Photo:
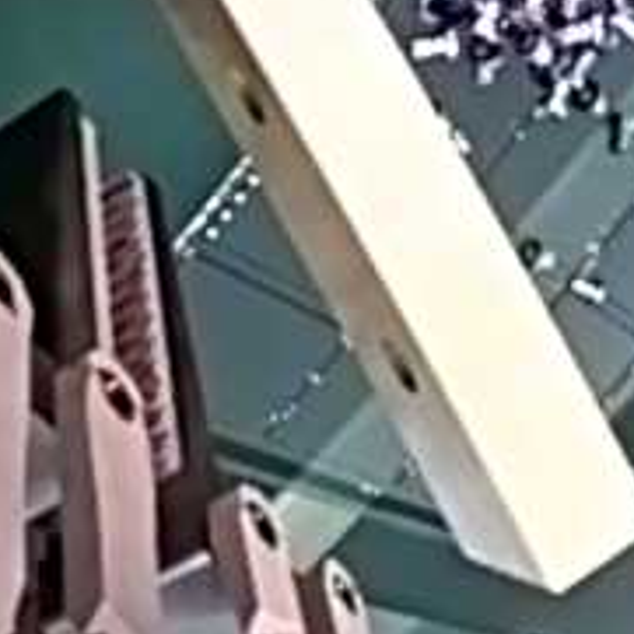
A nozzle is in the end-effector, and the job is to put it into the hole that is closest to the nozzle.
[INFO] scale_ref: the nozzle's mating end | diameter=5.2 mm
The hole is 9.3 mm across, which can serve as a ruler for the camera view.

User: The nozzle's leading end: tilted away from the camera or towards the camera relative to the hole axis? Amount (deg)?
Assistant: towards, 5°
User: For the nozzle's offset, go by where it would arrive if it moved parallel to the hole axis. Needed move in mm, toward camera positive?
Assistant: 6.8 mm
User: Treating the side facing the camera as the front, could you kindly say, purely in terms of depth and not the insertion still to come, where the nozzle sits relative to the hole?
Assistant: Behind it
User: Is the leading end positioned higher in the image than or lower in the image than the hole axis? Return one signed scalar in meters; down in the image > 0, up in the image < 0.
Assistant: +0.0003
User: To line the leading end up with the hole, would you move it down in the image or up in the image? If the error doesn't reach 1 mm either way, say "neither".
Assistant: neither
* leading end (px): (98, 179)
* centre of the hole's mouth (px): (247, 96)
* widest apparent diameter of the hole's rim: 66 px
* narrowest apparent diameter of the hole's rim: 16 px
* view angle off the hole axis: 76°
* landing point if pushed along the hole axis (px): (238, 103)
